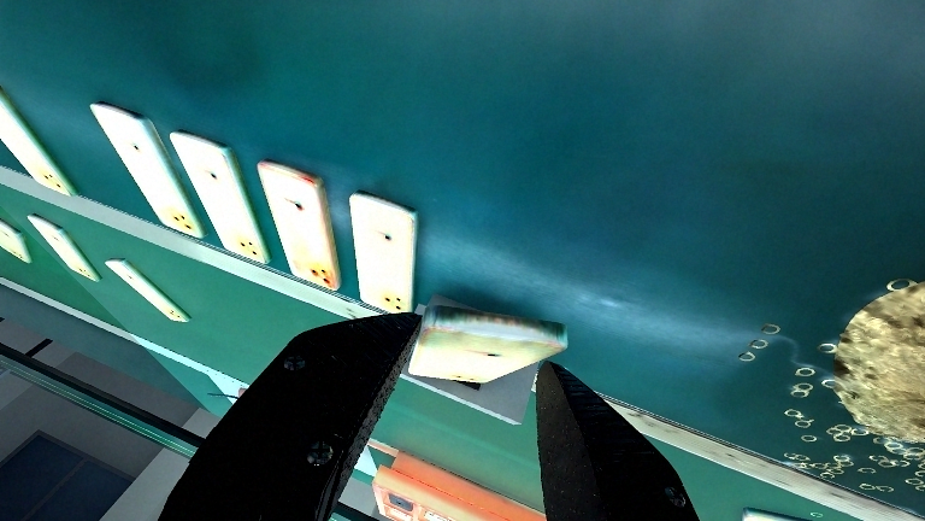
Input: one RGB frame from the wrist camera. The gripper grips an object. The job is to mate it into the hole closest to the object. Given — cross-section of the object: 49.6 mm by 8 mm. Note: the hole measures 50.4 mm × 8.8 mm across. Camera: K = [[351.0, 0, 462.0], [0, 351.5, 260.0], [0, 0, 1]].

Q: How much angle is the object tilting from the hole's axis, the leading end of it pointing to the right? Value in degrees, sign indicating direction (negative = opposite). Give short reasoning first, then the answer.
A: Leading end at (447, 372)
50 mm back along its center line: (461, 360)
If it were straight, that would be at (447, 358)
The difference has a component of 13.9 px to the right
At about 1.98 px/mm, that's 13.9 / 1.98 = 7.0 mm
Its back end leans asin(7.0 / 50) = 8° that way, so its leading end points to the left
So: -8
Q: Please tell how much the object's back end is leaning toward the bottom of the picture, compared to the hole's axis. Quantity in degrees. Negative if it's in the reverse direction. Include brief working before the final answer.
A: Leading end at (447, 372)
50 mm back along its center line: (461, 360)
If it were straight, that would be at (447, 358)
The difference has a component of 2.1 px toward the bottom of the picture
At about 2.03 px/mm, that's 2.1 / 2.03 = 1.0 mm
Its back end leans asin(1.0 / 50) = 1° that way, so its leading end points toward the top of the picture
So: +1
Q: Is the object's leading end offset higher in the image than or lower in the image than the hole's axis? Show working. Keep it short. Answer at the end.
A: Leading end at (447, 372), hole at (445, 369)
Gap along the axis ≈ 5.5 mm
Pushed straight in, it lands at (447, 373)
Its miss has a component of 4.1 px toward the bottom of the picture
Scale that way ≈ 1.61 px/mm
Offset = 4.1 / 1.61 = 2.5 mm
So: lower
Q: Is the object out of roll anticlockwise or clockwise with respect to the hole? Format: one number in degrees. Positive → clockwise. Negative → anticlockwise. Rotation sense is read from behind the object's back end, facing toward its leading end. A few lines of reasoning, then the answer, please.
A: Across its leading end, its midline runs from (412, 368) to (482, 376)
Matched to the hole, that would run from (415, 358) to (480, 386)
So it's rolled about 16° anticlockwise
So: -16
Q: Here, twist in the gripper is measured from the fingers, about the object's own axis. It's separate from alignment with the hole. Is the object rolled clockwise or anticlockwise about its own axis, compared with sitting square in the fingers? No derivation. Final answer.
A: anticlockwise
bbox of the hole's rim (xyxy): [407, 348, 484, 391]
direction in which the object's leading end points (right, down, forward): [-0.18, 0.41, 0.90]
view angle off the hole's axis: 8°
